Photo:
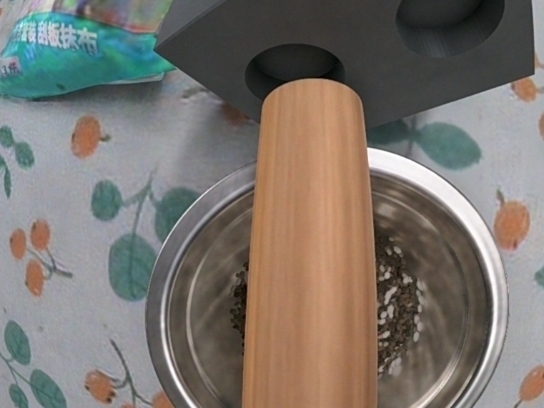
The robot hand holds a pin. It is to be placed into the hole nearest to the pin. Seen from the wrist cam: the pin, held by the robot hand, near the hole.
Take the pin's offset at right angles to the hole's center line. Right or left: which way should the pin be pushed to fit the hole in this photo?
It should be pushed to the left.
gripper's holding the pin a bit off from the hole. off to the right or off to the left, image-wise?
to the right
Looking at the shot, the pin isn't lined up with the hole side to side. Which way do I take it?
Left
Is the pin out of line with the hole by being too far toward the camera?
No
